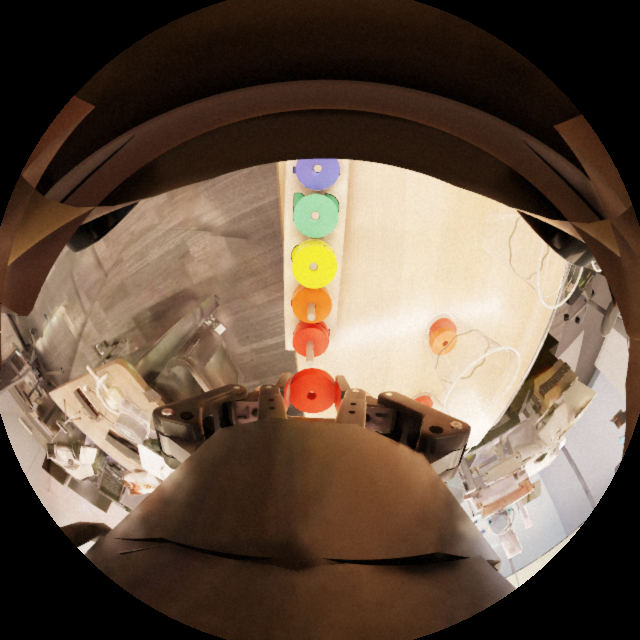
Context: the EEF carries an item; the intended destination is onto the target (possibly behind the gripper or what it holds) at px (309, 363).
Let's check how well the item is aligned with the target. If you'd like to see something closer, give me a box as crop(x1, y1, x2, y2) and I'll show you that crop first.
crop(260, 330, 360, 430)
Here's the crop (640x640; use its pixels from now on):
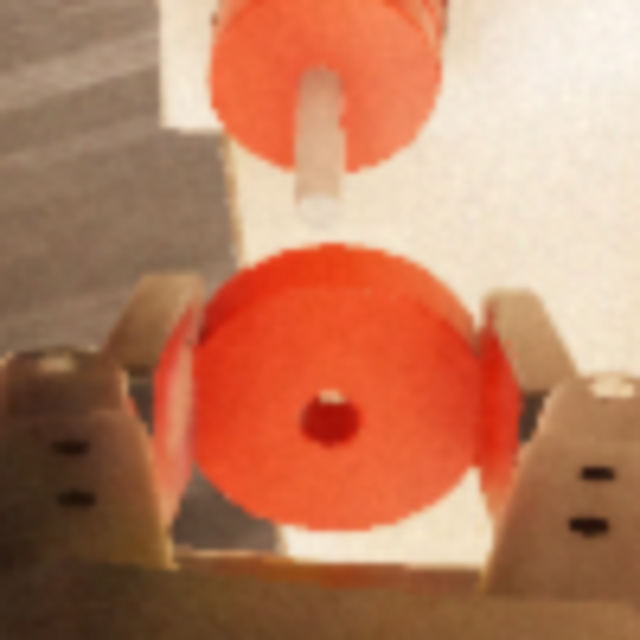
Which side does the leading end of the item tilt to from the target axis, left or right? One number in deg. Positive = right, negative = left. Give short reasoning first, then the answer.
Leading end at (336, 369)
10 mm back along its center line: (335, 416)
If it were straight, that would be at (337, 429)
The difference has a component of 2.0 px left
At about 8.48 px/mm, that's 2.0 / 8.48 = 0.2 mm
Its rear end leans asin(0.2 / 10) = 1° that way, so its leading end points right
Final answer: 1
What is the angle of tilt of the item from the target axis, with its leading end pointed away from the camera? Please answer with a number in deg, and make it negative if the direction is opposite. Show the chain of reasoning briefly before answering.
If it were straight, the item would be seen about 46° from end-on
It's seen about 34° from end-on
Its rear end leans 46 - 34 = 12° closer to the camera, so its leading end points farther from the camera
Final answer: 12
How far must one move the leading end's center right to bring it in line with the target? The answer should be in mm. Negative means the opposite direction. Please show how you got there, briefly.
Leading end at (336, 369), target at (318, 213)
Gap along the axis ≈ 31.0 mm
Pushed straight on, it lands at (334, 211)
Its miss has a component of 15.8 px right
Scale that way ≈ 7.14 px/mm
Offset = 15.8 / 7.14 = 2.2 mm
Final answer: -2.2
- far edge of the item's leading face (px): (336, 485)
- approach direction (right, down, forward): [-0.03, -0.48, 0.87]
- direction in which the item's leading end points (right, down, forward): [-0.01, -0.29, 0.96]
